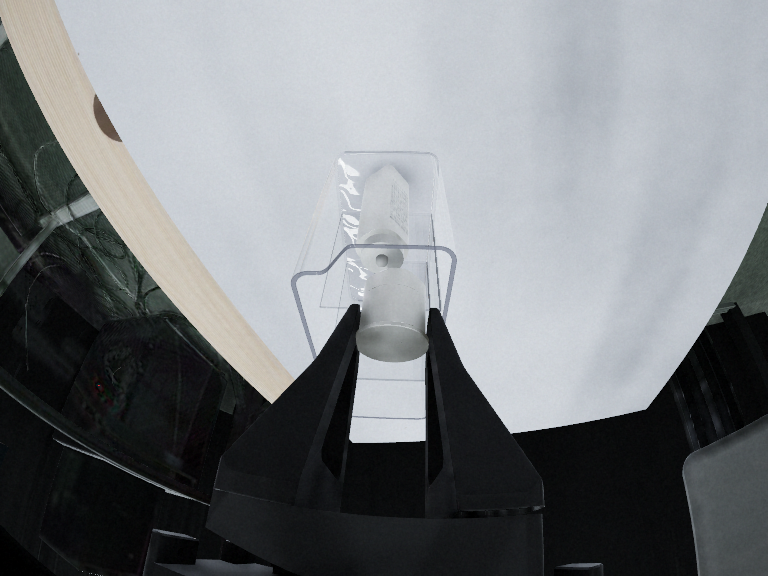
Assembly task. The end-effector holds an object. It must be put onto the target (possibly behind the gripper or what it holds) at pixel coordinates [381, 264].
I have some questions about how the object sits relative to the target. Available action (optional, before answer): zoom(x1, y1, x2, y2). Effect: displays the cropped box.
zoom(330, 210, 470, 350)
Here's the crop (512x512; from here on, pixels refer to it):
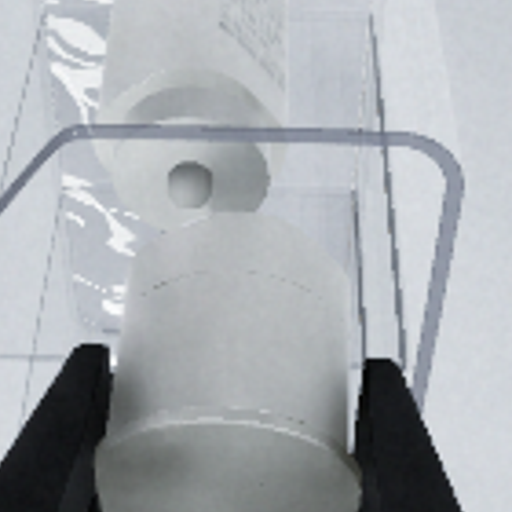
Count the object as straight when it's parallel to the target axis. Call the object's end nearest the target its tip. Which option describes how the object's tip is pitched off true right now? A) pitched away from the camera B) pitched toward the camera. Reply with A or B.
B
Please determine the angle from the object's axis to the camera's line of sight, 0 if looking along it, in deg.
51 degrees
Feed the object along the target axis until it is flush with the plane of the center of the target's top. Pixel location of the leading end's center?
[241, 189]
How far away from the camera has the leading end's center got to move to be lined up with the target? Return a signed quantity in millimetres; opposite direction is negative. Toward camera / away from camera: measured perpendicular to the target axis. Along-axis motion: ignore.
+2.3
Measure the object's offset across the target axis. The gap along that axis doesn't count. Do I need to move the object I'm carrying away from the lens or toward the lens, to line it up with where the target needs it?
I need to move it away from the lens.
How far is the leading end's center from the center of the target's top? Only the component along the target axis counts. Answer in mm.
15.5 mm
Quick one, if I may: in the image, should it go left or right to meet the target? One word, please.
left
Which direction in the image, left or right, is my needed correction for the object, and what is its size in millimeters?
Left, 6.1 mm
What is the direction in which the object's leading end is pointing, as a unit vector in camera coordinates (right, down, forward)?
[0.07, -0.78, 0.63]
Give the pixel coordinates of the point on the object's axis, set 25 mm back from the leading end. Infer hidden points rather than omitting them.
[224, 485]
